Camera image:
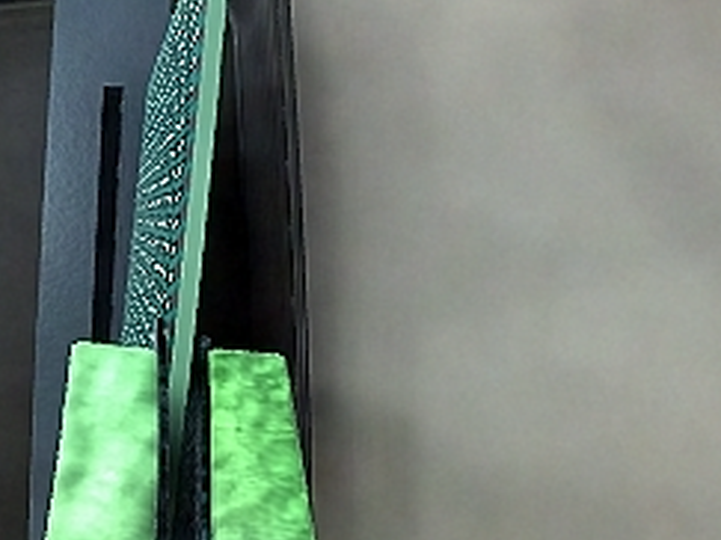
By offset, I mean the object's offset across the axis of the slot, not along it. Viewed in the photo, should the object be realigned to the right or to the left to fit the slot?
Left

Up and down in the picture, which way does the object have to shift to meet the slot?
Down

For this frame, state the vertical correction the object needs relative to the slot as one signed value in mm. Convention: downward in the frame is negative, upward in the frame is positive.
-1.1 mm

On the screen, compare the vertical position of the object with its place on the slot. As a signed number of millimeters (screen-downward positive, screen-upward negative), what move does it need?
+1.1 mm

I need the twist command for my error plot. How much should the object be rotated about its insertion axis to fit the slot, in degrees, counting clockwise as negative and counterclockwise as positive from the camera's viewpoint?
3°

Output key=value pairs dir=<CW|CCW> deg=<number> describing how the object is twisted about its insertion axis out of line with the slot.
dir=CW deg=3
